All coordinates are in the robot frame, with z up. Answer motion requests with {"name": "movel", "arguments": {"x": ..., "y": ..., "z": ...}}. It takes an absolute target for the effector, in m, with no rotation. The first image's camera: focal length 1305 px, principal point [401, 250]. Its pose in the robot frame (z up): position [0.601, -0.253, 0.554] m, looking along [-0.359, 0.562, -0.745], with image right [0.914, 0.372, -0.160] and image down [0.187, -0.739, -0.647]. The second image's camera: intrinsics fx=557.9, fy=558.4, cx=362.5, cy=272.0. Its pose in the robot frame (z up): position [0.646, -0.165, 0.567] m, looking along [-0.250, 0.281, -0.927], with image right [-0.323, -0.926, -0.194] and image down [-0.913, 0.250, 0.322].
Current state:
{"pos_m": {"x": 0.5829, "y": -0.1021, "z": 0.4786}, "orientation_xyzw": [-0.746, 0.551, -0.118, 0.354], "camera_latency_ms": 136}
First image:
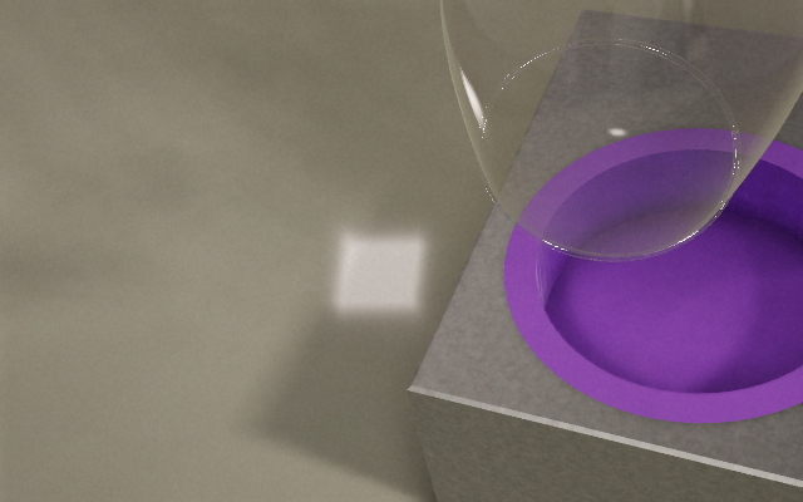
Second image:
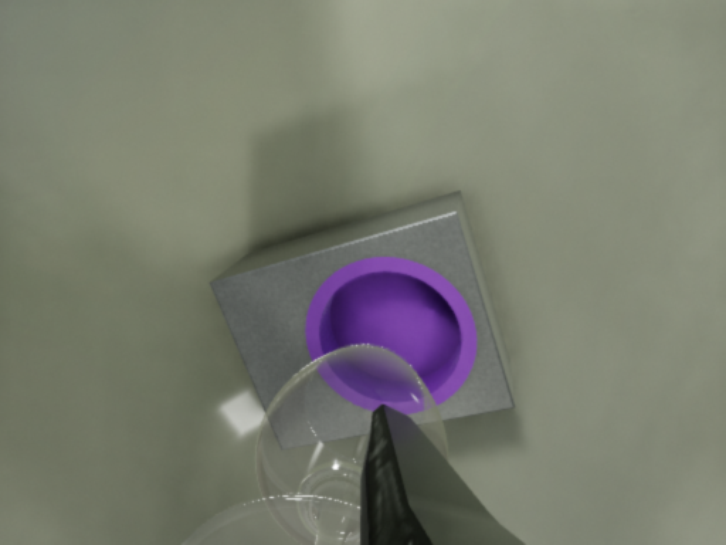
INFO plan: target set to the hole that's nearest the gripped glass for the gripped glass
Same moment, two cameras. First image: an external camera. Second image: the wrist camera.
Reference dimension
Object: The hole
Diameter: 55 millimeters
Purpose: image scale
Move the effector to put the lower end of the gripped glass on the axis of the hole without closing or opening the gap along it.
{"name": "movel", "arguments": {"x": 0.6023, "y": -0.1170, "z": 0.4786}}
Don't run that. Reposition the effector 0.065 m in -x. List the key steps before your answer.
Now at {"x": 0.5829, "y": -0.1021, "z": 0.4786}
Move by {"x": -0.0650, "y": 0.0000, "z": 0.0000}
x: 0.5829 - 0.0650 = 0.5179
y: -0.1021 + 0.0000 = -0.1021
z: 0.4786 + 0.0000 = 0.4786
Answer: {"name": "movel", "arguments": {"x": 0.5179, "y": -0.1021, "z": 0.4786}}
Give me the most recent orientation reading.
[-0.746, 0.551, -0.118, 0.354]
